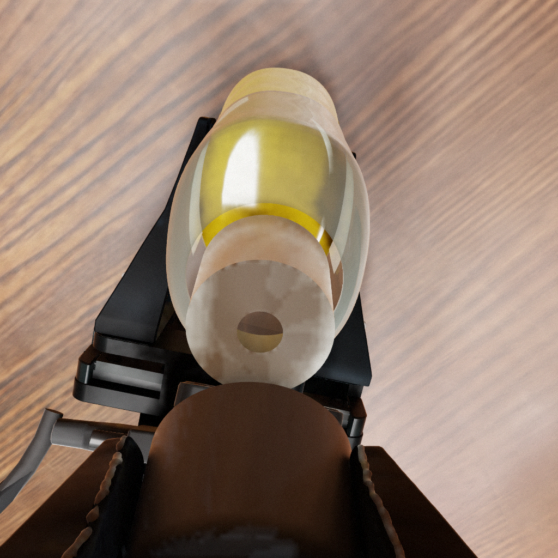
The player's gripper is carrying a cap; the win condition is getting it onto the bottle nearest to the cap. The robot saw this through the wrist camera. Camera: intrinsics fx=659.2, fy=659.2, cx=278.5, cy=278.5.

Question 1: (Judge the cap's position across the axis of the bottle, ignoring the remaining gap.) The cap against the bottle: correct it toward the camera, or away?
toward the camera
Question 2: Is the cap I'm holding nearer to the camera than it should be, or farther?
It's farther than it should be.
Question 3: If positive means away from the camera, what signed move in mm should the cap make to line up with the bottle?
-15.1 mm
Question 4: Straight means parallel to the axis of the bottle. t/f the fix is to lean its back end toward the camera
true
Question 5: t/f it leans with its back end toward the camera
false
